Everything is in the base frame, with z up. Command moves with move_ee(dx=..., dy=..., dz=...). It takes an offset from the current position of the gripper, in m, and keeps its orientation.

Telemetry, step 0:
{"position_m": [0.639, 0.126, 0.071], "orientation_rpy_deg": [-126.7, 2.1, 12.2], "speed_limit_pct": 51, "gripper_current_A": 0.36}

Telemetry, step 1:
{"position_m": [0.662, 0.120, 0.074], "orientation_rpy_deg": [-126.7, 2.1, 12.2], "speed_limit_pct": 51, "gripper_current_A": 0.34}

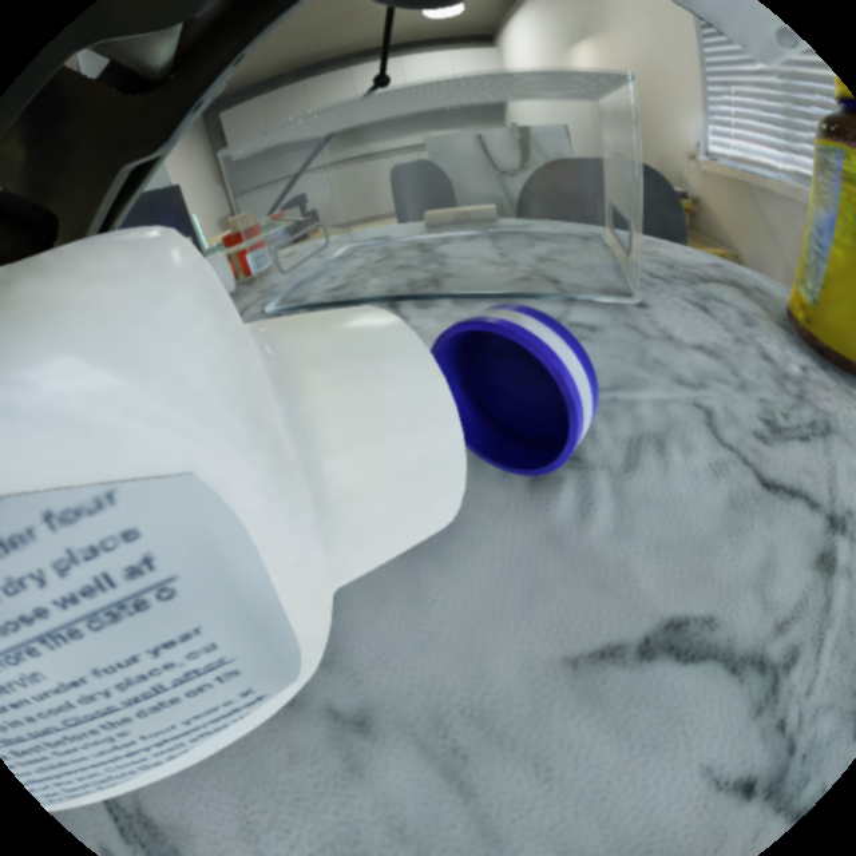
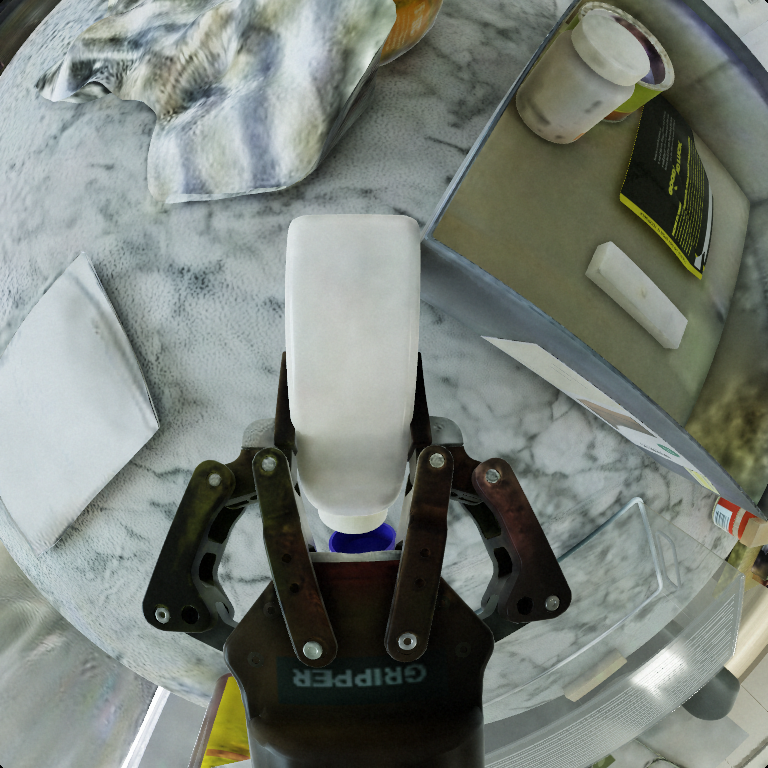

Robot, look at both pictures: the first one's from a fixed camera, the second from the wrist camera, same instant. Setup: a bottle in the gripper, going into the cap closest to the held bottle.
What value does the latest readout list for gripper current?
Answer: 0.34 A

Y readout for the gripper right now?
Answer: 0.120 m
